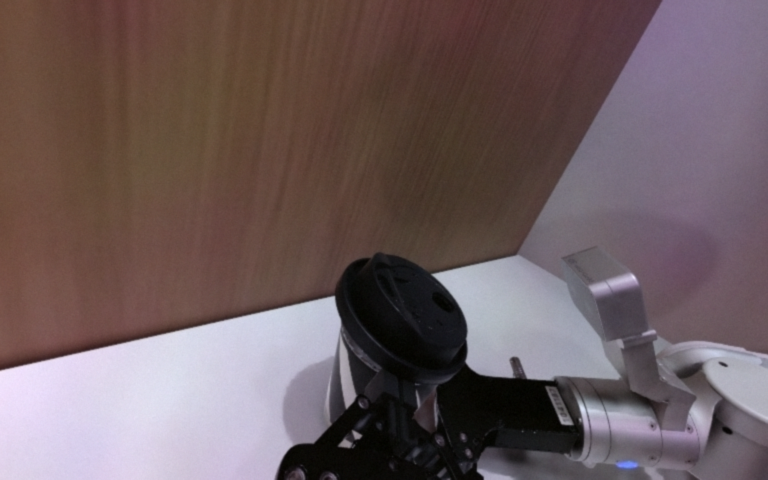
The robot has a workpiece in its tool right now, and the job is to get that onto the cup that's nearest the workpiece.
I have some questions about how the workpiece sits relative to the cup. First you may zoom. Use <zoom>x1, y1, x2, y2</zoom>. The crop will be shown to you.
<zoom>240, 170, 550, 480</zoom>
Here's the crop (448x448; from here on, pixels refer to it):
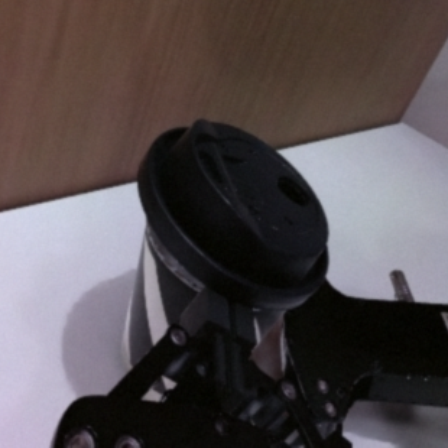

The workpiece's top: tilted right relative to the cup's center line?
yes

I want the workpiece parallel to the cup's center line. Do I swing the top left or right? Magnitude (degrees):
left, 12°

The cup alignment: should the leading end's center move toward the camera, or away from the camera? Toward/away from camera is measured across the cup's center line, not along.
away

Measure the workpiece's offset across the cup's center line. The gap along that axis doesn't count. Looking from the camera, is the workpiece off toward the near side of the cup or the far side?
Near side

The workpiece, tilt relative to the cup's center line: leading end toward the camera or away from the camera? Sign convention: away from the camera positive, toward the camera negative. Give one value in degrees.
1
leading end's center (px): (231, 211)
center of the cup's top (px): (230, 232)
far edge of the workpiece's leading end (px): (252, 167)
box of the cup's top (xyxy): [146, 177, 312, 308]
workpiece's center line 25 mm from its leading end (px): (263, 171)
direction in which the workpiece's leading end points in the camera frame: [-0.51, 0.76, 0.40]
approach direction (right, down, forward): [-0.33, 0.87, 0.37]
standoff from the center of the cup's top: 0.0265 m
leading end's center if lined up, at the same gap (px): (250, 190)
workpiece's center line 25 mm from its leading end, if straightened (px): (252, 164)
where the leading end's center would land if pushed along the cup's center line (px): (210, 256)
